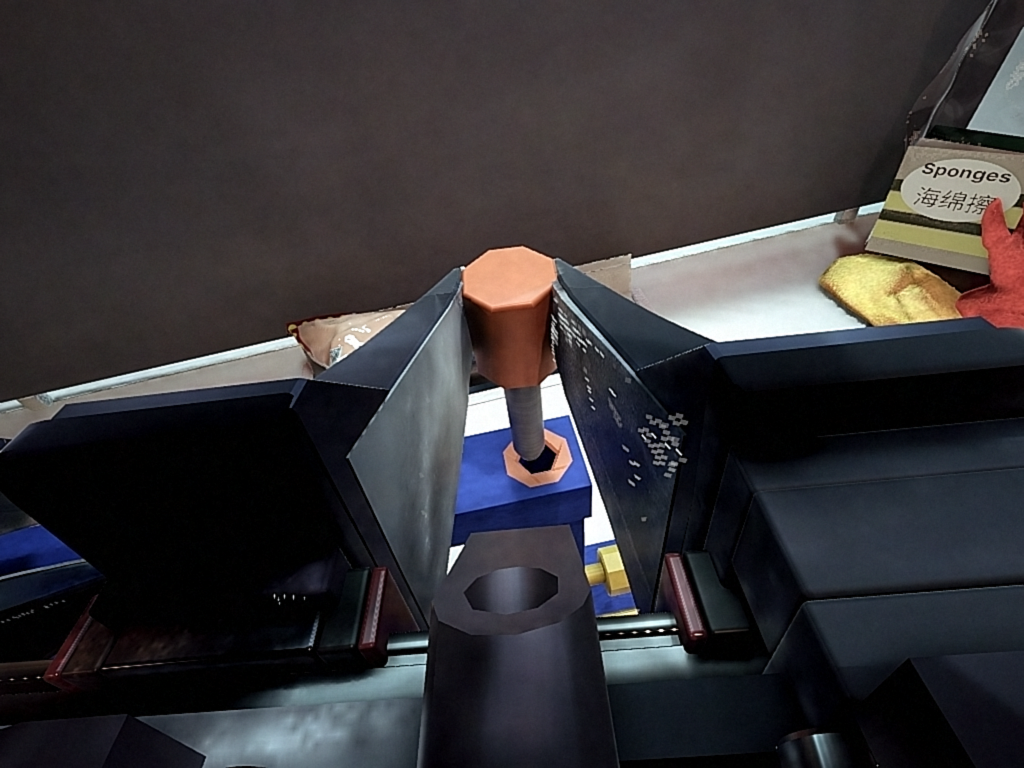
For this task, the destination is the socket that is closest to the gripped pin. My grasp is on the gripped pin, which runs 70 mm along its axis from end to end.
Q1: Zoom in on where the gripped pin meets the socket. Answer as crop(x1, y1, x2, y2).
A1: crop(440, 360, 610, 530)
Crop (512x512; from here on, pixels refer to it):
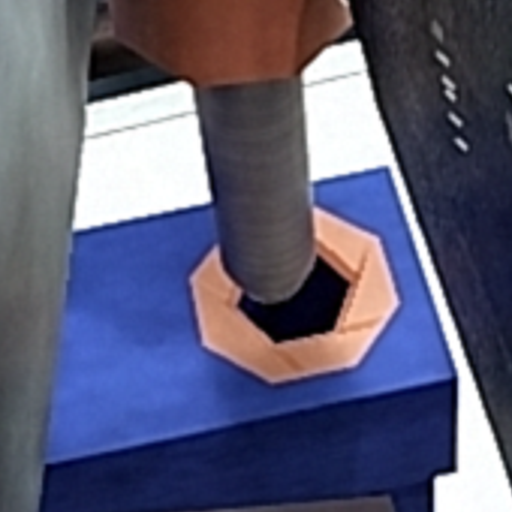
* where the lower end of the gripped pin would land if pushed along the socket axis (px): (278, 326)

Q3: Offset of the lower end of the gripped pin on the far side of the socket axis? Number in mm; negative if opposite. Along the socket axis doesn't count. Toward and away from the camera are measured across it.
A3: -4.4

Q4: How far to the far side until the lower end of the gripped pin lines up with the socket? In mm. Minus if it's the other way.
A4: 4.4
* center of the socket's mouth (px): (292, 290)
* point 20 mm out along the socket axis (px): (278, 180)

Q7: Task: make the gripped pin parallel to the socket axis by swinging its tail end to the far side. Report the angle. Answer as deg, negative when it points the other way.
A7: 3

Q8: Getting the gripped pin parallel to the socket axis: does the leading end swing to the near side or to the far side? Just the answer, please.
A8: near side

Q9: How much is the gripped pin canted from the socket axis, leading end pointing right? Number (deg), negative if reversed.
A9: -1
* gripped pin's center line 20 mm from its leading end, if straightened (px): (253, 158)
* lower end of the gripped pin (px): (271, 277)
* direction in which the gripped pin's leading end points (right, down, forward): [0.09, 0.63, 0.77]
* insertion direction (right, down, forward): [0.11, 0.67, 0.73]
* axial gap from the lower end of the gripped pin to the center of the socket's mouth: 9.5 mm

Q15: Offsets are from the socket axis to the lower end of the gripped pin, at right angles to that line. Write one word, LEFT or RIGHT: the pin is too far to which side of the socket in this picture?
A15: LEFT
